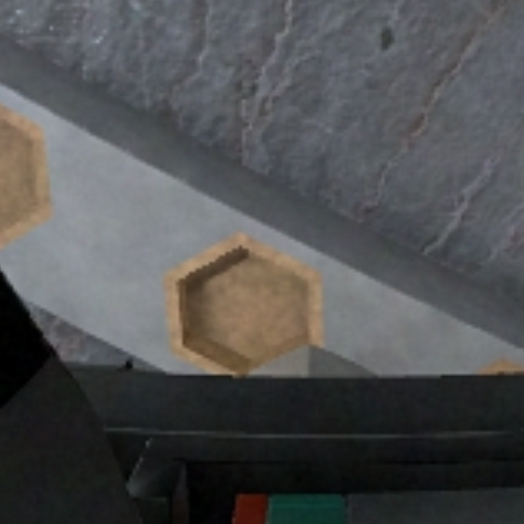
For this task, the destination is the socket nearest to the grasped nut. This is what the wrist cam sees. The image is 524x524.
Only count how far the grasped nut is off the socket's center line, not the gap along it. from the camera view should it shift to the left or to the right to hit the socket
to the left
